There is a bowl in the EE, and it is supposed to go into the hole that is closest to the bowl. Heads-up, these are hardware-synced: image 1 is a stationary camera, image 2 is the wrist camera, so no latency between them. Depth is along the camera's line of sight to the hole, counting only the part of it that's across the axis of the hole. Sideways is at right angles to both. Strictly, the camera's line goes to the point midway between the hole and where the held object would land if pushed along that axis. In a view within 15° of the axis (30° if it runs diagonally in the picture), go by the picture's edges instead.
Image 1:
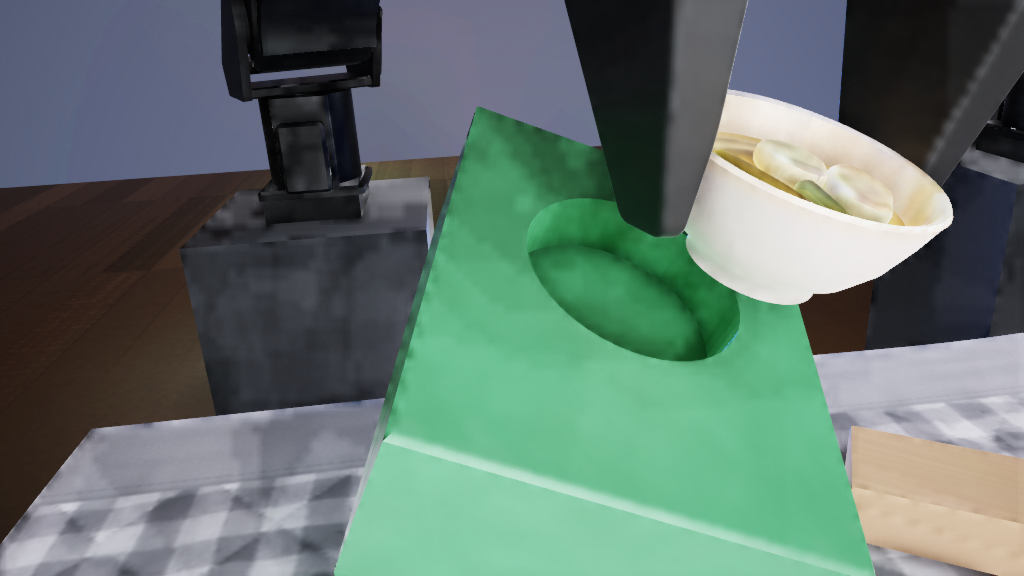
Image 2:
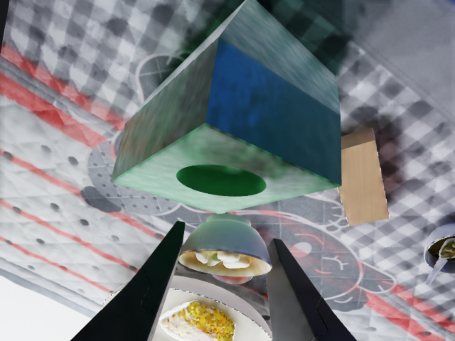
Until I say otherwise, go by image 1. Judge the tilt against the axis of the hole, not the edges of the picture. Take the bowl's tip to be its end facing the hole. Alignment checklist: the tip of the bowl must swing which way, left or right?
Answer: left
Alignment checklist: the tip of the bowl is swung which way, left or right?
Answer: right
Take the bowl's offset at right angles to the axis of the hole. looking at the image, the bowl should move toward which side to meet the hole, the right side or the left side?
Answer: the left side
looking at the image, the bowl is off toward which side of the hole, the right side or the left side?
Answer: the right side
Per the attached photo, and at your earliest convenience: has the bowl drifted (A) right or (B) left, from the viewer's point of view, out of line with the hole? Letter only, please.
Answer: A
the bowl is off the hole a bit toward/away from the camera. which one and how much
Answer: toward, 2 mm
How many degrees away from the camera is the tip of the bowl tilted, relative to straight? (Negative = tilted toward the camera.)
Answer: -5°
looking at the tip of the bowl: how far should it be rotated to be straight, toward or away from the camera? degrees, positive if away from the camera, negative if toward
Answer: +5°
